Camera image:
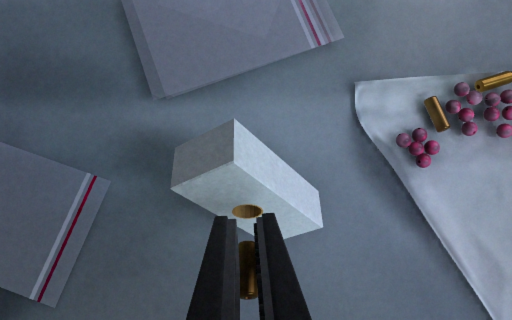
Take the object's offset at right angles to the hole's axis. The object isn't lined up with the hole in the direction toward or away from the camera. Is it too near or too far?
Too near
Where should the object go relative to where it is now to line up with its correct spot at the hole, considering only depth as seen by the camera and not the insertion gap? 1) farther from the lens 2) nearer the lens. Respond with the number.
1
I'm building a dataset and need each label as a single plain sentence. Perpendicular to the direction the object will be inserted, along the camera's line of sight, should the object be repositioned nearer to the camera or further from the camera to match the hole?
It should be repositioned further from the camera.
